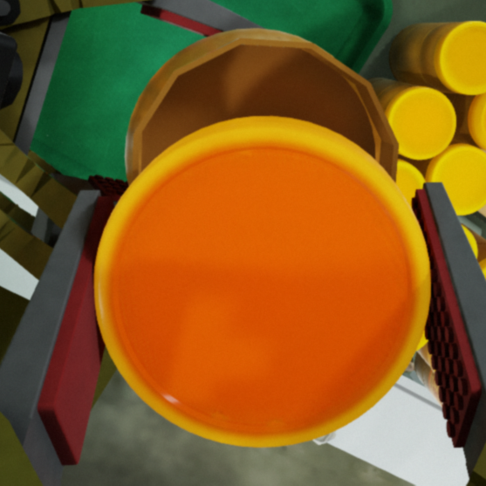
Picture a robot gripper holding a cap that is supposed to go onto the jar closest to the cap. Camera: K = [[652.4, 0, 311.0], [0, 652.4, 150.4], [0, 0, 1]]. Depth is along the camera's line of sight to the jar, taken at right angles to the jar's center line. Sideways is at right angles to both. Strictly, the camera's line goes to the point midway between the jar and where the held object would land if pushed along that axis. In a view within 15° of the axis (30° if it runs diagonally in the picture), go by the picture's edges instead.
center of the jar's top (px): (269, 174)
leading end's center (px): (265, 271)
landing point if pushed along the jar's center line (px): (261, 260)
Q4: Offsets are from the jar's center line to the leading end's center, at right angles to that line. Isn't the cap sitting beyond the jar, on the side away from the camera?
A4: Yes
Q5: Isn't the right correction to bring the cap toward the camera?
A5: Yes
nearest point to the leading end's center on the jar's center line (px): (275, 181)
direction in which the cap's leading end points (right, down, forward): [-0.04, -0.14, 0.99]
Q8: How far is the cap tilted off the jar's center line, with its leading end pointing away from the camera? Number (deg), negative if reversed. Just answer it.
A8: 5
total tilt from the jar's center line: 9 degrees
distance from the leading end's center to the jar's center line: 22 mm
